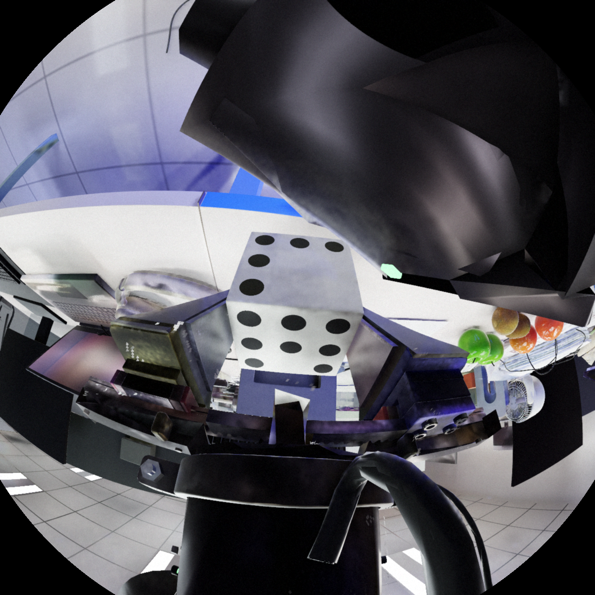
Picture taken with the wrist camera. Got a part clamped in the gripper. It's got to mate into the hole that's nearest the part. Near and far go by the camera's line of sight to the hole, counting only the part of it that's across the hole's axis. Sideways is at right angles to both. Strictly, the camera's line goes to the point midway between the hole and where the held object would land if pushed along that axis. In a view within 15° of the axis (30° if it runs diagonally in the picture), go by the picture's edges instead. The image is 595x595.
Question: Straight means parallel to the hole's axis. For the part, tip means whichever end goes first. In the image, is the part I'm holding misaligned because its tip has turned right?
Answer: Yes

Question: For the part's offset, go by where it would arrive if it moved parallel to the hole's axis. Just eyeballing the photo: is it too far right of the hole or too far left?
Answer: It's too far left.

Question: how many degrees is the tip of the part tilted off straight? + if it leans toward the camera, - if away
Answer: +14°

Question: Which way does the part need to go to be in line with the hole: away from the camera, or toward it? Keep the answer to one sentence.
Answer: It needs to go away from the camera.
